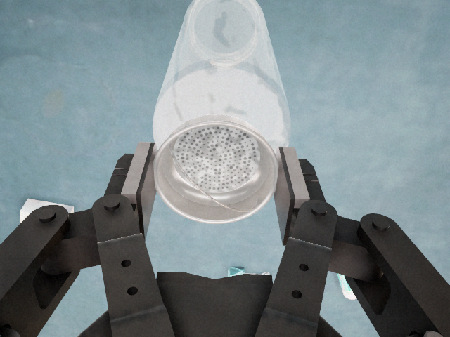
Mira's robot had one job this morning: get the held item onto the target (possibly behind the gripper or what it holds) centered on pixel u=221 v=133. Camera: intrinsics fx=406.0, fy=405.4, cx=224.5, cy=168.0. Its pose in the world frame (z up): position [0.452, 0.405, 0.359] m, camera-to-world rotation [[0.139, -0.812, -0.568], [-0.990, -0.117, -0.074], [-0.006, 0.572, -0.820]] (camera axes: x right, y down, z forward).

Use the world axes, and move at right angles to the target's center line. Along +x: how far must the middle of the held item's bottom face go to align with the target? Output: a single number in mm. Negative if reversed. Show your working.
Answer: Move right ≈ 2.1 mm, along [0.10, -0.99, 0.00]
Move to the far side ≈ -0.5 mm, along [-0.99, -0.10, 0.00]
x: 2.1 × 0.1 + -0.5 × -0.99 = 0.7 mm
Final answer: +0.7
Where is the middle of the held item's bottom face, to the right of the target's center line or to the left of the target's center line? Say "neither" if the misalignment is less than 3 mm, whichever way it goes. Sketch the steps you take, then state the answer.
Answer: Leading end at (216, 157), target at (221, 133)
Gap along the axis ≈ 20.0 mm
Pushed straight on, it lands at (217, 134)
Its miss has a component of 4.5 px left
Scale that way ≈ 2.1 px/mm
Offset = 4.5 / 2.1 = 2.1 mm
Final answer: neither
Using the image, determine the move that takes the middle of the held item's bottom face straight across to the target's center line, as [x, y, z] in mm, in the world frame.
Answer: [0.7, -2.1, 0.0]
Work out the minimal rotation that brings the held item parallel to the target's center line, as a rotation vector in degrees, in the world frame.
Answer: [-1, -1, 0]
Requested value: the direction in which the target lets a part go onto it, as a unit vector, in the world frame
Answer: [0.00, 0.00, -1.00]
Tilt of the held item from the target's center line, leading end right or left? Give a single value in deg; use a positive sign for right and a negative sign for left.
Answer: -1
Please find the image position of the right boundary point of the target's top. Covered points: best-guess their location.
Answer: (291, 136)
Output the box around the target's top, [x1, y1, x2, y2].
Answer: [152, 66, 291, 188]
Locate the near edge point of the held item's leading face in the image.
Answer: (217, 113)
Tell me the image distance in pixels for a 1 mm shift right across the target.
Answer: 2.1
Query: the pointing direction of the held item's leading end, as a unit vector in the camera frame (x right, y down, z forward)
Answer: [-0.01, -0.57, 0.82]
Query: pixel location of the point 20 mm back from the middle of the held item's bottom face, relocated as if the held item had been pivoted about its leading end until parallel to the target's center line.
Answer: (215, 185)
